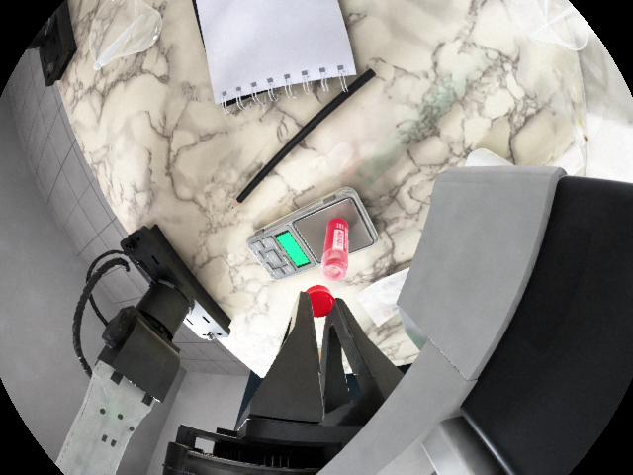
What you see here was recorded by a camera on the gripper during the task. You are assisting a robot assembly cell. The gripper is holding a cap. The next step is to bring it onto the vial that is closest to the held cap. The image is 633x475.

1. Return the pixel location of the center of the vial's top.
[334, 273]
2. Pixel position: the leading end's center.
[317, 296]
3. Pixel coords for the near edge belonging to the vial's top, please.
[335, 264]
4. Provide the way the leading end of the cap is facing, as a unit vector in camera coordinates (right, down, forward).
[-0.09, -0.34, 0.94]
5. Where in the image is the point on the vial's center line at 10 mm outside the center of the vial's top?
[333, 283]
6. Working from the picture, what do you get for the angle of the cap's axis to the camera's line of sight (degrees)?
34.5 degrees
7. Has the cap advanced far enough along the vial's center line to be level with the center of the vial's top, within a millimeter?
No
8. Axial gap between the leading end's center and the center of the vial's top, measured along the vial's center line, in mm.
23 mm
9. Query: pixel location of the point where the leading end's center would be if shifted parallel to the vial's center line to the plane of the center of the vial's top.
[321, 270]
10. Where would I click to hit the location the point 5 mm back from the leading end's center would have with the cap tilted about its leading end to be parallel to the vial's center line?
[316, 302]
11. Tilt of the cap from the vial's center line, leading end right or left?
Left
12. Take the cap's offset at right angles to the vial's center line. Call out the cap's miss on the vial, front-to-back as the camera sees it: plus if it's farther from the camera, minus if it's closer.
-2 mm
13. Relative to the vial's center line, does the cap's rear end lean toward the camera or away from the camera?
Toward
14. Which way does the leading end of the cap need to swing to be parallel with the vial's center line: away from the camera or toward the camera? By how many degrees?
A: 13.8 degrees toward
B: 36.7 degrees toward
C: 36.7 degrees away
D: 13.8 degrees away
A
